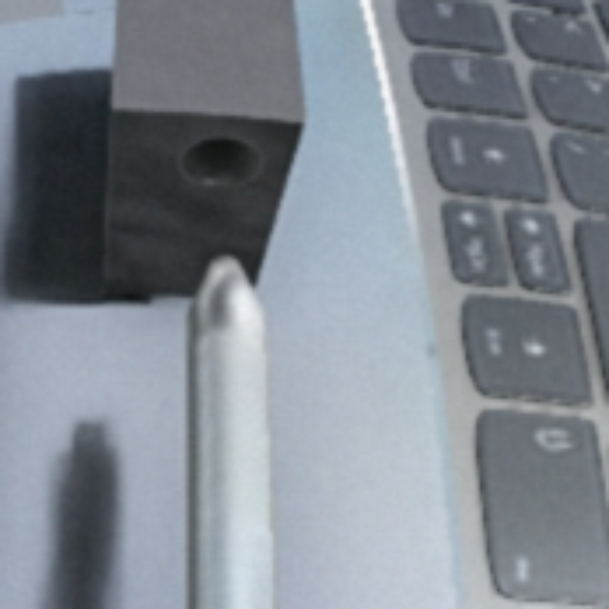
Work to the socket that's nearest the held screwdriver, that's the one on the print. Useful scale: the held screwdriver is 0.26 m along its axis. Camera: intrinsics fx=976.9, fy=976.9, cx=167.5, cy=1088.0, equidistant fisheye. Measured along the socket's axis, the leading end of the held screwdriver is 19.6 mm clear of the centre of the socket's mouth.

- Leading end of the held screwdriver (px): [224, 258]
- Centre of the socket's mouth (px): [220, 162]
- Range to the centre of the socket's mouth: 12.7 cm
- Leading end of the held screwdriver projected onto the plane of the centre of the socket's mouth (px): [221, 137]
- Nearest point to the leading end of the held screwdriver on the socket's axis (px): [223, 283]
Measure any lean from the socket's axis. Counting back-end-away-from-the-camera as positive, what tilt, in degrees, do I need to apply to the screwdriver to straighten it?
5 degrees
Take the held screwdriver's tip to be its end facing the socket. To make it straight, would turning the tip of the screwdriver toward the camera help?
Yes
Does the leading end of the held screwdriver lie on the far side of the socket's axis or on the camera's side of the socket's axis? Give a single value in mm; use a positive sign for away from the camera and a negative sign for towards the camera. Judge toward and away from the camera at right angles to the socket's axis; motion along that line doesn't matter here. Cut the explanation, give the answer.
-4.6
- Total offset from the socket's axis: 4.6 mm
